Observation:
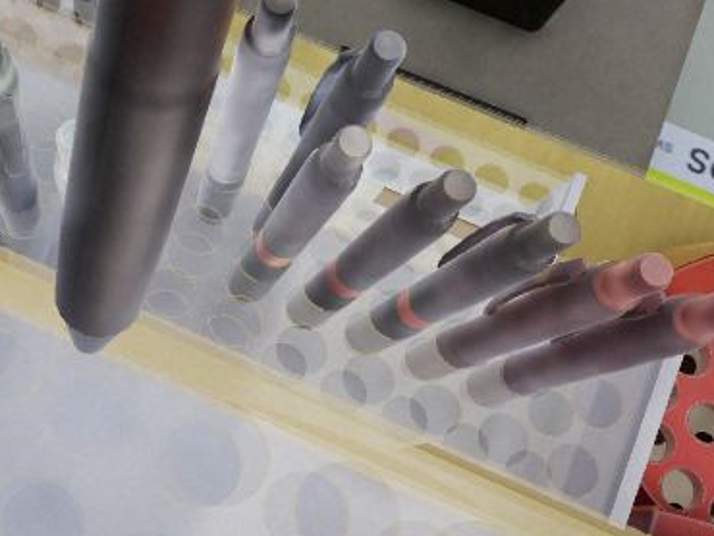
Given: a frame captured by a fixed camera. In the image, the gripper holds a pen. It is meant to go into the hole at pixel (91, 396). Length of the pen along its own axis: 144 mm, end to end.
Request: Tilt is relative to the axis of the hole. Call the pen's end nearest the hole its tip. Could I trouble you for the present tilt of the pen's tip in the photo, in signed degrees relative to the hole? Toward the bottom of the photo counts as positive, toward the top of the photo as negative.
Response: +13°
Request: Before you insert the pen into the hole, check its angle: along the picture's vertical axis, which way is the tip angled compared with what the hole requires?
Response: Down
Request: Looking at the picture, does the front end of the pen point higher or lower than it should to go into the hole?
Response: lower
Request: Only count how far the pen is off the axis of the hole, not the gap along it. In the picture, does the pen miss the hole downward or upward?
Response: It misses upward in the picture.
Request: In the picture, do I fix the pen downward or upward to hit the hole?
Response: Fix it downward in the picture.
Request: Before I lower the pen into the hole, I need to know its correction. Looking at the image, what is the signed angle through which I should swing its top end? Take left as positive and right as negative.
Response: 5°
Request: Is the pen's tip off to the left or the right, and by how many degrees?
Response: The left, 5°
